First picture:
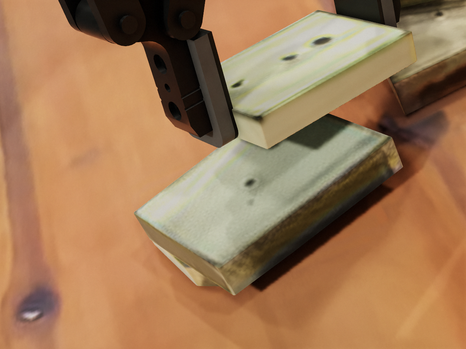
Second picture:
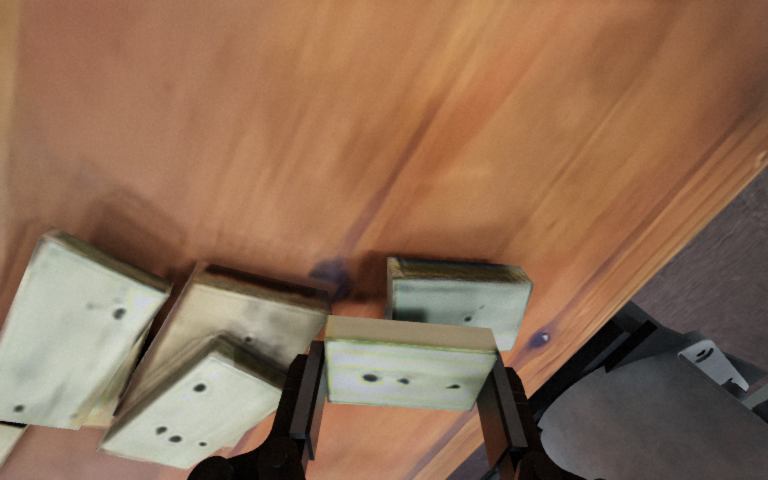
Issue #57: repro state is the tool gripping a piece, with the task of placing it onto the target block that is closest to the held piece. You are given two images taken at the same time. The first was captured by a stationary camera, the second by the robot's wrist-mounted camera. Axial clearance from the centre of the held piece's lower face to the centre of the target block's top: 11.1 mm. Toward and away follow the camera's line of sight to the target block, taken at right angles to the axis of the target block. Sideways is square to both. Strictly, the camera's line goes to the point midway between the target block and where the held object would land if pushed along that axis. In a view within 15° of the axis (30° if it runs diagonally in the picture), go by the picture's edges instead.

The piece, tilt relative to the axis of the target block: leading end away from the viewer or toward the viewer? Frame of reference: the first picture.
toward

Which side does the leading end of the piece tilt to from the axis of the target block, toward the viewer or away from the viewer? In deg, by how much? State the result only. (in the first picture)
12.2 degrees toward

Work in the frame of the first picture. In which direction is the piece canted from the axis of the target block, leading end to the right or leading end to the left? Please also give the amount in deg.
8.3 degrees left

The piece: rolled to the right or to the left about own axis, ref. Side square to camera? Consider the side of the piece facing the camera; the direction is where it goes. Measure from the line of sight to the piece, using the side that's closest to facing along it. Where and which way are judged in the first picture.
right

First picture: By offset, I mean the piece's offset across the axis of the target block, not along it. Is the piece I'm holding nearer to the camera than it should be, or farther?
It's farther than it should be.

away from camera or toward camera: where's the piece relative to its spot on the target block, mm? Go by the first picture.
away from camera, 19.4 mm
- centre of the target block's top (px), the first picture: [258, 175]
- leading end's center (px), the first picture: [299, 88]
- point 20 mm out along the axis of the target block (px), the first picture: [238, 132]
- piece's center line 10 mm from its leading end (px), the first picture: [293, 61]
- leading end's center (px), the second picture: [403, 355]
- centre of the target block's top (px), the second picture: [460, 319]
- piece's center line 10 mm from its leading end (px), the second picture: [403, 377]
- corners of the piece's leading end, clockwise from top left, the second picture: [325, 314], [493, 326], [466, 388], [329, 379]
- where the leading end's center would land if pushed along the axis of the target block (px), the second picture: [397, 335]
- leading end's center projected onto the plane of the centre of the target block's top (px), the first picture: [309, 112]
